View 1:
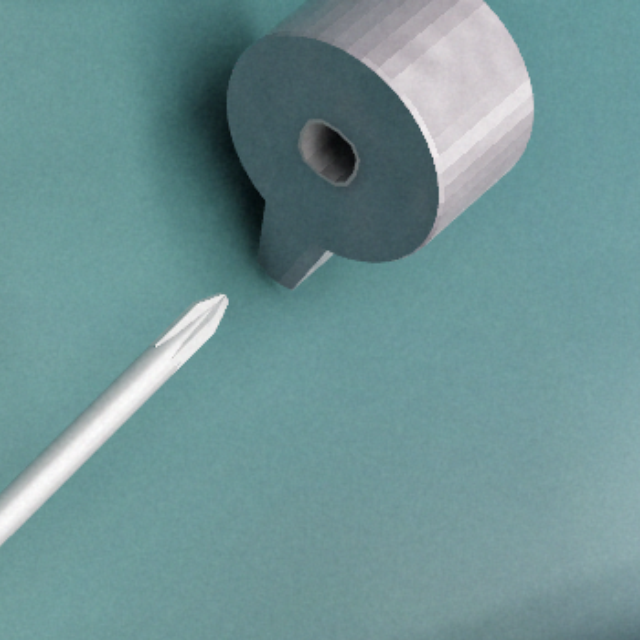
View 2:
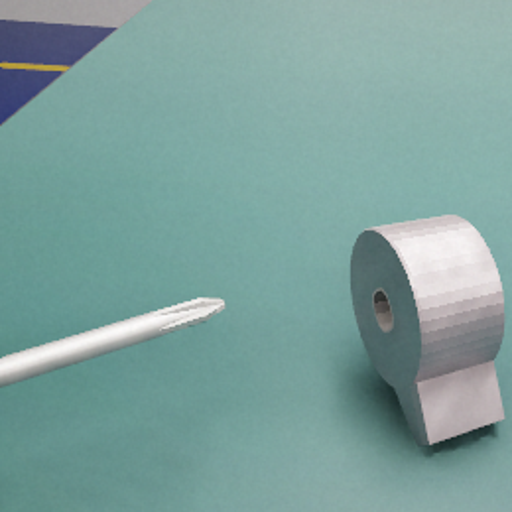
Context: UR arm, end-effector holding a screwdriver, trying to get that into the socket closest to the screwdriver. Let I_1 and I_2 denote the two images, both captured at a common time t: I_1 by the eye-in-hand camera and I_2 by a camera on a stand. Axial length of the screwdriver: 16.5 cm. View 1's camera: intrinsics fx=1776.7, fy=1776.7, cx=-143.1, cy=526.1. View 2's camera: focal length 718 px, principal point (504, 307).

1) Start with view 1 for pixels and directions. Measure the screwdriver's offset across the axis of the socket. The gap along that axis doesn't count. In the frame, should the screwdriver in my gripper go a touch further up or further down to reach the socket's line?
up
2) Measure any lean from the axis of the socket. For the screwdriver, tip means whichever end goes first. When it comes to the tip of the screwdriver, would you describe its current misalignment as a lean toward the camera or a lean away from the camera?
Toward
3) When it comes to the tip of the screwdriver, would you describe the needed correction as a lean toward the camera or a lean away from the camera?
Away
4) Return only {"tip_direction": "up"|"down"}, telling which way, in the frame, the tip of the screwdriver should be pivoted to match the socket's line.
{"tip_direction": "down"}
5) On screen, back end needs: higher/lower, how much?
Higher, 4°
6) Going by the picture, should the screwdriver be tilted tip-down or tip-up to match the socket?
tip-down
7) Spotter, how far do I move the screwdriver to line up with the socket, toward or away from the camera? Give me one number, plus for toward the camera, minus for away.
-8.2 mm
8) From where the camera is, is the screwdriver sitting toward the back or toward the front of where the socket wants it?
front
